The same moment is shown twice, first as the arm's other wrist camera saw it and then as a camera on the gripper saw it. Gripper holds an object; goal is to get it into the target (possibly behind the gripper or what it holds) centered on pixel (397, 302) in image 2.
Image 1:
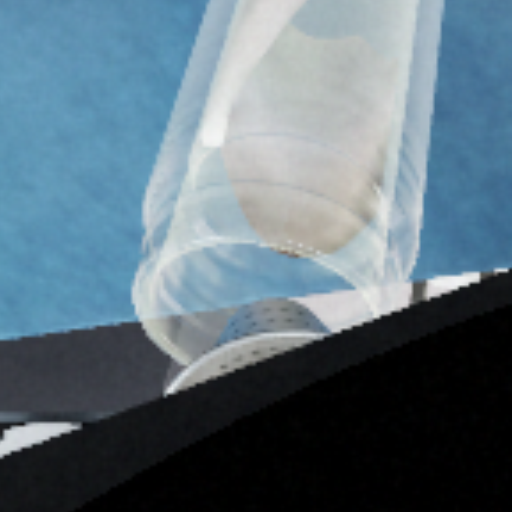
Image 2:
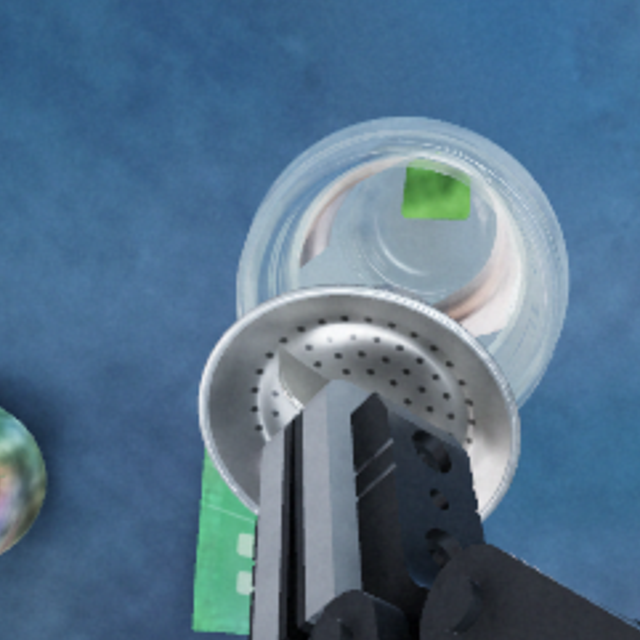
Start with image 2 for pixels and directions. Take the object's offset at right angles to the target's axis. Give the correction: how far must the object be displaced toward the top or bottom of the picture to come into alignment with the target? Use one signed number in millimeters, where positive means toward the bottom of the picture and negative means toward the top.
-5.2 mm
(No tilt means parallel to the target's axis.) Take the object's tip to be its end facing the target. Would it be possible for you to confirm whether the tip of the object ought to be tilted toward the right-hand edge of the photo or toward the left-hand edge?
It ought to be tilted toward the left-hand edge.
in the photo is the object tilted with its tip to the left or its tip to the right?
right
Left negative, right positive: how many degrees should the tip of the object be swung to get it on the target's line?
-6°
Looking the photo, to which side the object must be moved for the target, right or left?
Right
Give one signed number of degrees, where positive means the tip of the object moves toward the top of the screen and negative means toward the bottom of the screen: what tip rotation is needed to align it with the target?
-19
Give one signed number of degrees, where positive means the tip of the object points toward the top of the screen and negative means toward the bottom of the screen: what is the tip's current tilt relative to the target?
19
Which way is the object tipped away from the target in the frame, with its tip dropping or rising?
rising
